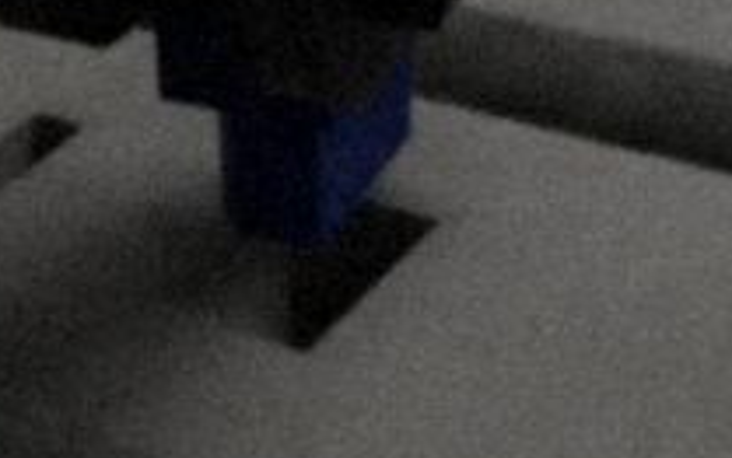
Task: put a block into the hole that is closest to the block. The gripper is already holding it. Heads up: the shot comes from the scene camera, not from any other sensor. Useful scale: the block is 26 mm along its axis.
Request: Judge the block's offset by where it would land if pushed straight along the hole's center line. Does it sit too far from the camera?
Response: Yes.
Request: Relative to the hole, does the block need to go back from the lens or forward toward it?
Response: Forward toward the lens, 5.4 mm.
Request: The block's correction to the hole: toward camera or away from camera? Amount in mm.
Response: Toward camera, 5.4 mm.
